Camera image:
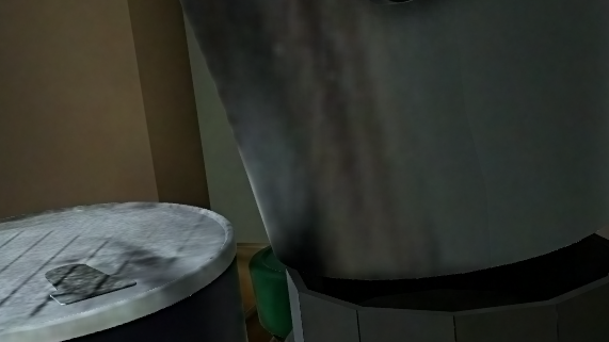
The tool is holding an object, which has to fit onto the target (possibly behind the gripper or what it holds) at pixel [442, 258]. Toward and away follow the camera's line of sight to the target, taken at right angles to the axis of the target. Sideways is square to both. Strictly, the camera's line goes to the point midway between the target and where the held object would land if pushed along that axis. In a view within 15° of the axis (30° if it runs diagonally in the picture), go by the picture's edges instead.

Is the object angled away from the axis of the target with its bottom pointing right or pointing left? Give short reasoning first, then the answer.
Bottom at (431, 221)
30 mm back along its center line: (397, 25)
If it were straight, that would be at (416, 21)
The difference has a component of 19.0 px left
At about 7.63 px/mm, that's 19.0 / 7.63 = 2.5 mm
Its rear end leans asin(2.5 / 30) = 5° that way, so its bottom points right
Final answer: Right
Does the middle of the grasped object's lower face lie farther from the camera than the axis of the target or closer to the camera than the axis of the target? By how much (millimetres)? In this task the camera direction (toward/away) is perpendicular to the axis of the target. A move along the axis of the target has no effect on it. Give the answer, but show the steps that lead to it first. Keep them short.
Bottom at (431, 221), target at (442, 258)
Gap along the axis ≈ 3.4 mm
Pushed straight on, it lands at (433, 242)
Its miss has a component of 16.5 px farther from the camera
Scale that way ≈ 2.06 px/mm
Offset = 16.5 / 2.06 = 8.0 mm
Final answer: Farther, 8.0 mm
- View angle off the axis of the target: 72°
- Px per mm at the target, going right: 7.7
